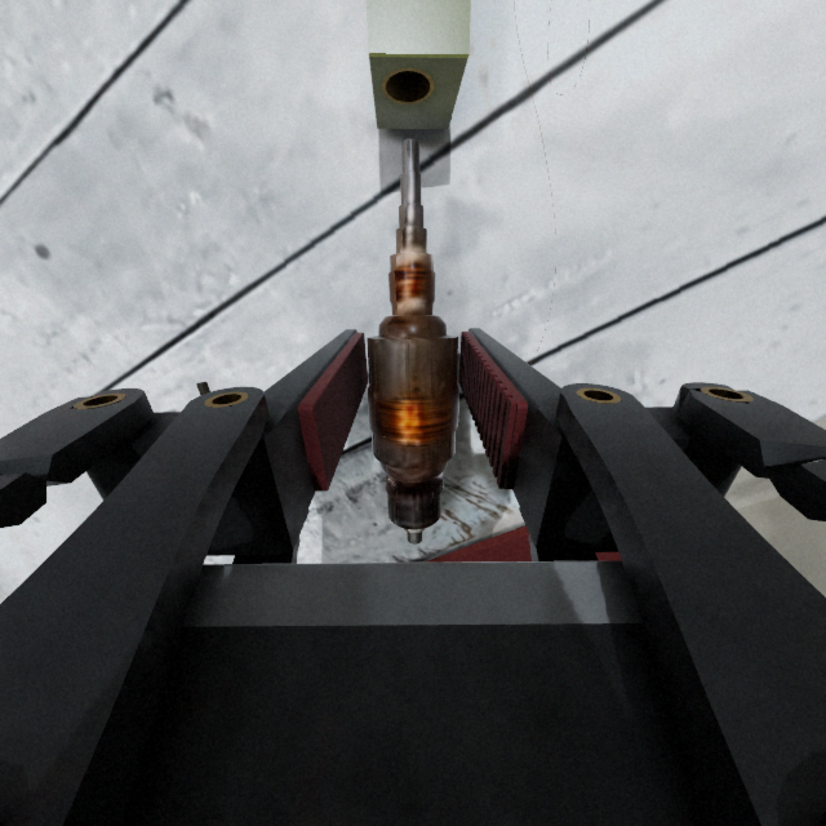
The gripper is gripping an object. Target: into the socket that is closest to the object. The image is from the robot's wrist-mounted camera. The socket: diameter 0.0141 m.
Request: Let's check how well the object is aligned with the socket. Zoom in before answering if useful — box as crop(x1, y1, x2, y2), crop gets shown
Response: crop(290, 10, 620, 340)
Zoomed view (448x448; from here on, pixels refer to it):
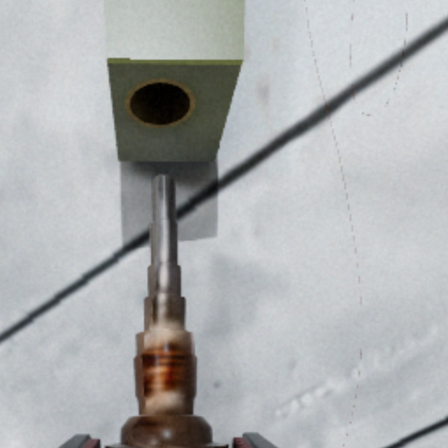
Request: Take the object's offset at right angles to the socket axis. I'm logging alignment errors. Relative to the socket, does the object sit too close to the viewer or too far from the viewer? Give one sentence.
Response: It sits too close to the viewer.
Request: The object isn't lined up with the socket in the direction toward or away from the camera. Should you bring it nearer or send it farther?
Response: Farther
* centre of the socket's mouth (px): [160, 105]
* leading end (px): [163, 179]
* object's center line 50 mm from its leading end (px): [166, 408]
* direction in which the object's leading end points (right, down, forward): [-0.01, -0.96, -0.30]
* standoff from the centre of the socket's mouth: 17.0 mm
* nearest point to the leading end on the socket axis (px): [161, 193]
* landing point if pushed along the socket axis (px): [161, 83]
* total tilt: 1 deg
